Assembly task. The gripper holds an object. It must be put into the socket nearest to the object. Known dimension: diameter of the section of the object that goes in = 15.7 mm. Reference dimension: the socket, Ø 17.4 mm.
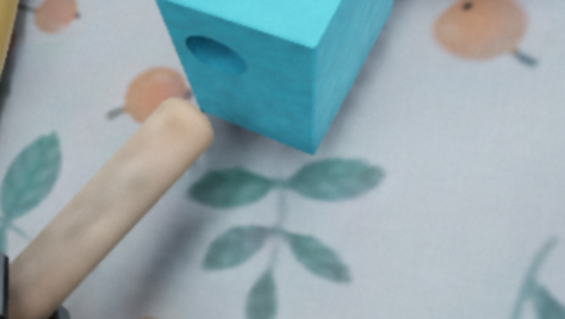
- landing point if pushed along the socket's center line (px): (229, 55)
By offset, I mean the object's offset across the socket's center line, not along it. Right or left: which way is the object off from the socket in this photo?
It's off to the right.
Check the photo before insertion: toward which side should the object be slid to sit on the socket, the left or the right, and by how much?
The left, 3 mm
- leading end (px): (198, 111)
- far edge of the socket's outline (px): (210, 66)
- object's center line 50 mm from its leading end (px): (58, 259)
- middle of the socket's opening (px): (216, 55)
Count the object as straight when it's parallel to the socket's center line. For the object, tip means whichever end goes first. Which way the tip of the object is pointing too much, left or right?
It points too much to the right.
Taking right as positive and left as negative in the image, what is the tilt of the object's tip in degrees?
14°
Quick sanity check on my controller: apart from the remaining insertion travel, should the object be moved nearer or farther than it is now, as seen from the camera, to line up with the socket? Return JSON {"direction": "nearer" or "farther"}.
{"direction": "farther"}
